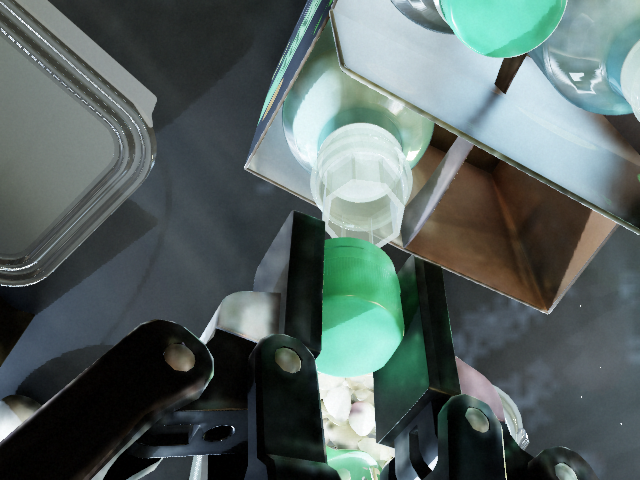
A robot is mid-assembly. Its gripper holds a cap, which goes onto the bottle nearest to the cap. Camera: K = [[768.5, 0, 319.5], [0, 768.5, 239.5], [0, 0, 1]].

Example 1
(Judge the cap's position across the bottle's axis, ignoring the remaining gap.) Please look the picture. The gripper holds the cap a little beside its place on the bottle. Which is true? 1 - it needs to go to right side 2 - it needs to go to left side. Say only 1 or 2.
1

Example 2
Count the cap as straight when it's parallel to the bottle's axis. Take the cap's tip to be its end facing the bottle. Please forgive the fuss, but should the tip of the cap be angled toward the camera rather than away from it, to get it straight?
No

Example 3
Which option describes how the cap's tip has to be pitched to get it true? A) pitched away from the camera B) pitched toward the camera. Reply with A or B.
A

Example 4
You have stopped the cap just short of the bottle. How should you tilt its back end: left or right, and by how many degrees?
Left, 2.5°

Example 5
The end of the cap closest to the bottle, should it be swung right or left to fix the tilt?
It should be swung right.

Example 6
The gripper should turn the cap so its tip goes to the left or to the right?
So the tip goes to the right.

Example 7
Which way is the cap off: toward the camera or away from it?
Away from the camera, 9.1 mm.

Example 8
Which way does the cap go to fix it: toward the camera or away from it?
Toward the camera, 9.1 mm.
